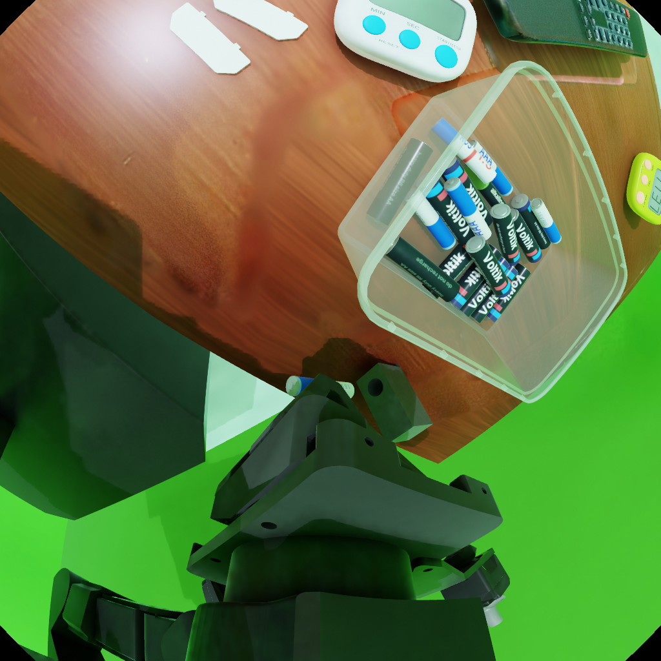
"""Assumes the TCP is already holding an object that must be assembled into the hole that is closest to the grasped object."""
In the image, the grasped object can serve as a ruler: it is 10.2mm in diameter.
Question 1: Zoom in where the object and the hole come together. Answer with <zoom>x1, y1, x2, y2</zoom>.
<zoom>310, 350, 410, 450</zoom>
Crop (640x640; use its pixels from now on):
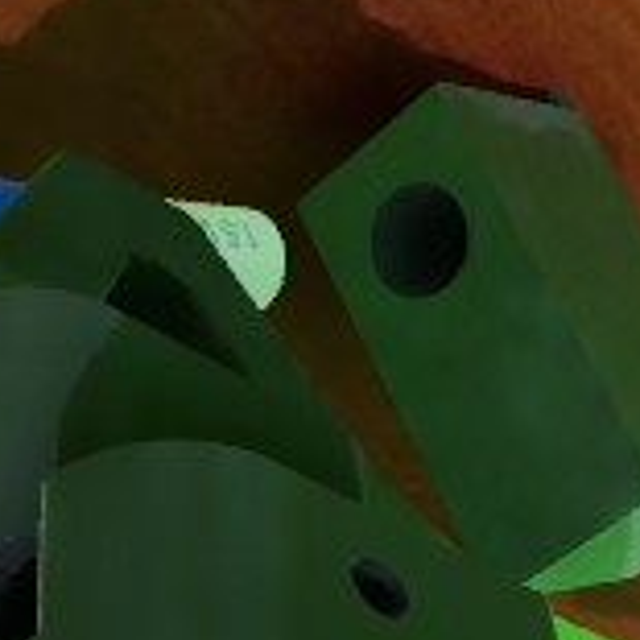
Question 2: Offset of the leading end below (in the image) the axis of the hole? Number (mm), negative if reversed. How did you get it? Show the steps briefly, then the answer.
Leading end at [245, 263], hole at [418, 240]
Gap along the axis ≈ 31.4 mm
Pushed straight in, it lands at [433, 278]
Its miss has a component of 36.5 px toward the bottom of the picture
Scale that way ≈ 9.28 px/mm
Offset = 36.5 / 9.28 = 3.9 mm
Final answer: +3.9
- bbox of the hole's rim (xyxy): [370, 181, 467, 299]
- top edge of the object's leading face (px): [251, 209]
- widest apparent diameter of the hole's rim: 119 px
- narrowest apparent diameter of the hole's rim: 97 px
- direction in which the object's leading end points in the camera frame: [0.68, 0.20, 0.70]
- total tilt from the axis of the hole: 0°
